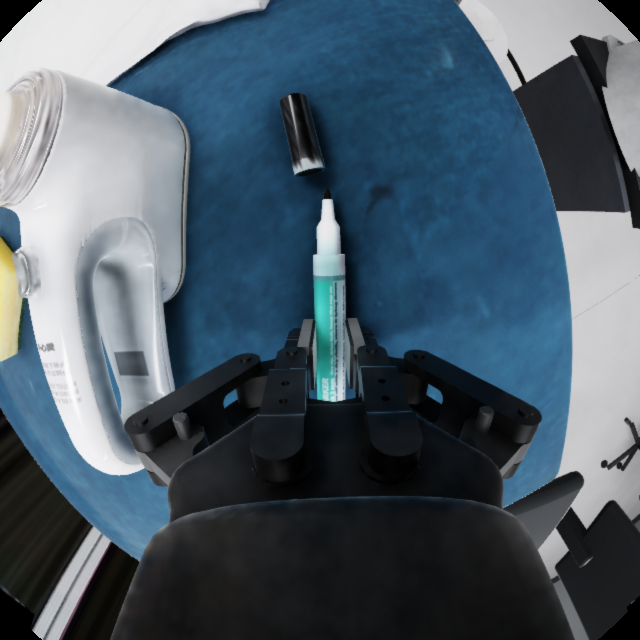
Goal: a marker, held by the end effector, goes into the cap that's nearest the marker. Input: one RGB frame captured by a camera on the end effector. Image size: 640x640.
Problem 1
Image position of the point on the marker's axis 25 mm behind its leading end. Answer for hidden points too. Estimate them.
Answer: (328, 236)

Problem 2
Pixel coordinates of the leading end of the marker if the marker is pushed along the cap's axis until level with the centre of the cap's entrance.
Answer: (322, 169)

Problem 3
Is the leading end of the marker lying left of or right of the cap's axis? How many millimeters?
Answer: 6.5 mm right

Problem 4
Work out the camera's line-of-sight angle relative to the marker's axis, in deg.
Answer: 79

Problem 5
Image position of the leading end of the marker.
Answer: (327, 188)

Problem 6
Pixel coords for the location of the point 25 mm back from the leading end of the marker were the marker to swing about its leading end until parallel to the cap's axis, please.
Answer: (337, 235)

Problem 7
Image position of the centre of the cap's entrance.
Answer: (310, 172)

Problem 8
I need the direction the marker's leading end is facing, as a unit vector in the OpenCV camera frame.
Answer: [-0.03, -0.97, -0.25]

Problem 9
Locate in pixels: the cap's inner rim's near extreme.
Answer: (309, 170)

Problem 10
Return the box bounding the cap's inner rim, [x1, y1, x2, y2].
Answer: [298, 168, 322, 176]

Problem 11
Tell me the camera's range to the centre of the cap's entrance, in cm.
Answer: 15.3 cm

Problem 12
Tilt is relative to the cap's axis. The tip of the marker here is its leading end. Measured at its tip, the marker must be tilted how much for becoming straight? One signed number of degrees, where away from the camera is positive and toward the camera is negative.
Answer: -3°

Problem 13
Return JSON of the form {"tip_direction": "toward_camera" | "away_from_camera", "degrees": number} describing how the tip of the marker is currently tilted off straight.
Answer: {"tip_direction": "away_from_camera", "degrees": 3}
